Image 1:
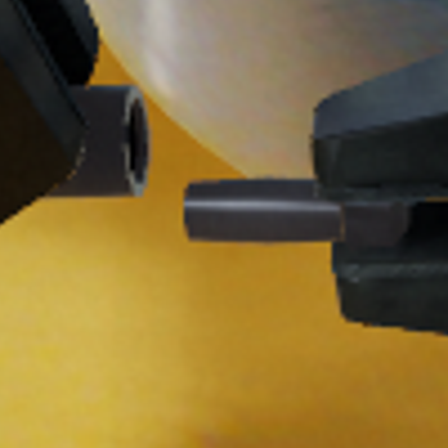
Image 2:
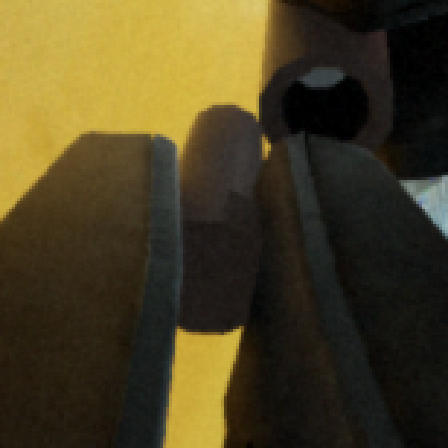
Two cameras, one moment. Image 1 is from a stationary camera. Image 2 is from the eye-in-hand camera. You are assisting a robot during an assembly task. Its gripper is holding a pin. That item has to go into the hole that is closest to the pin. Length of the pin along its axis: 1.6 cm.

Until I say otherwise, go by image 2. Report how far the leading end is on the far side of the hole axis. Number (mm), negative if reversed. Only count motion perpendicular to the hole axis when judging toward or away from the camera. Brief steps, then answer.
Image 2: leading end at (226, 137), hole at (324, 113)
Image 1: leading end at (191, 211), hole at (137, 141)
Let g be the gap along the axis, d the offset away from image 2's camera, and s the offset to the right in image 2
s ≈ -5.9 mm
In image 2 it looks 1.4 mm out along the axis: 0.46 g + 0.88 d + 0.08 s = 1.4
In image 1 it looks 3.9 mm out along the axis: 0.97 g + 0.22 d - 0.08 s = 3.9
Solving: g = 3.5 mm, d = 0.3 mm
=> 0.3

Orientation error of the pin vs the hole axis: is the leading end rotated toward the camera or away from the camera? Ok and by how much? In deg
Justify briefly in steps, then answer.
Leading end at (226, 137)
10 mm back along its center line: (214, 218)
If it were straight, that would be at (212, 228)
The difference has a component of 9.9 px toward the camera
At about 15.76 px/mm, that's 9.9 / 15.76 = 0.6 mm
Its tail end leans asin(0.6 / 10) = 3° that way, so its leading end points away from the camera
=> away, 3 degrees

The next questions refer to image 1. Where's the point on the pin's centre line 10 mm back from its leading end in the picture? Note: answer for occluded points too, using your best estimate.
(320, 210)

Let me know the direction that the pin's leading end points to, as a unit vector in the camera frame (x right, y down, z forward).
[-0.94, 0.01, 0.35]

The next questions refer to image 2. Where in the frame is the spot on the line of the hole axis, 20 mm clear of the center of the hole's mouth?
(325, 308)

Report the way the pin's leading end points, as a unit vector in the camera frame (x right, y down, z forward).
[0.12, -0.44, 0.89]

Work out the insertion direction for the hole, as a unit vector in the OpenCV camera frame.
[0.13, -0.49, 0.86]

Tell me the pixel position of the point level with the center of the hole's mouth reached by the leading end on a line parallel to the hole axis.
(230, 110)

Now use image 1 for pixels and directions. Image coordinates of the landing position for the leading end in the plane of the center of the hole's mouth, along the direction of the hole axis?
(146, 212)

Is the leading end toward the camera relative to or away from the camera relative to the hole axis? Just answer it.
away

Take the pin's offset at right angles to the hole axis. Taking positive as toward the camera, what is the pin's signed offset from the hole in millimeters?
-2.4 mm
